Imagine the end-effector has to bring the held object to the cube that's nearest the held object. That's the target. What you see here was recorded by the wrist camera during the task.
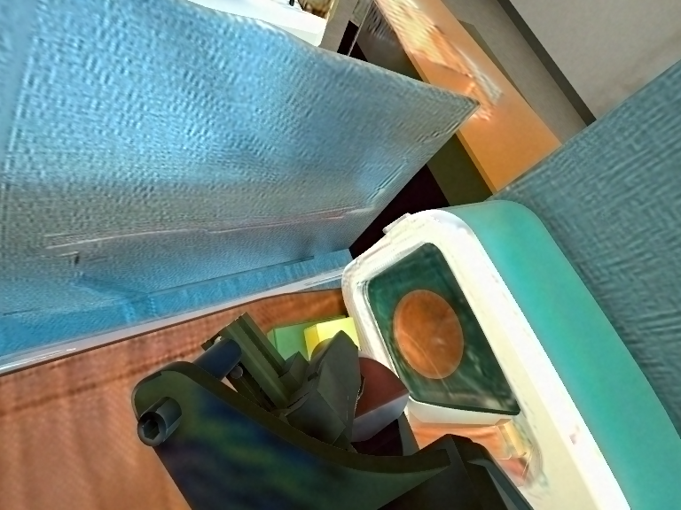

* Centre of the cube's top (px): (340, 341)
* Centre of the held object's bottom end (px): (332, 360)
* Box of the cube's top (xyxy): [315, 316, 363, 370]
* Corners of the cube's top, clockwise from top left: (315, 323), (353, 316), (363, 359), (325, 370)
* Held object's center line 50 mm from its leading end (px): (352, 384)
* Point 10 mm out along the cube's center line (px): (346, 340)
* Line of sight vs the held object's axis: 15°
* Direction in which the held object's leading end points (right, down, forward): [-0.20, 0.19, 0.96]
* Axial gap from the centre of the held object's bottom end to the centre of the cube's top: 13.2 mm
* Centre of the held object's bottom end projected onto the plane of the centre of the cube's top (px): (324, 361)
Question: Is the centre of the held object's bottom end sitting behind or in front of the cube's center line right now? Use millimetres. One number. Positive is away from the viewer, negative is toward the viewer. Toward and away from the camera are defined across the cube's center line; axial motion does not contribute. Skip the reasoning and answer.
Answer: -12.7
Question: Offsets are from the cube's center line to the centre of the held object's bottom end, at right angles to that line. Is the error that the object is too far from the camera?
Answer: No
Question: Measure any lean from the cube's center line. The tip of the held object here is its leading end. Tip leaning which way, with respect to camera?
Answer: Away from the camera.
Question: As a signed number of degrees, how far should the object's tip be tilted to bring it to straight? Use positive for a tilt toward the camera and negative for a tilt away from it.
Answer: +14°
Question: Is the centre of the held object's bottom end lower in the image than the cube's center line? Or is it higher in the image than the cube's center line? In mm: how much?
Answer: Lower, 10.7 mm
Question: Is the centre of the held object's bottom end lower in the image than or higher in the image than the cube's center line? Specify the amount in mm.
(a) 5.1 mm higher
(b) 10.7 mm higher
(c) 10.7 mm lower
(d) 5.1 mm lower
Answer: c
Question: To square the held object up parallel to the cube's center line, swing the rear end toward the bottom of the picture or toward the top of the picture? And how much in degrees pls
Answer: Up, 10°
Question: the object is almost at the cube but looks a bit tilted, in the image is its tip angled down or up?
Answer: its tip is angled up.
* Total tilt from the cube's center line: 17°
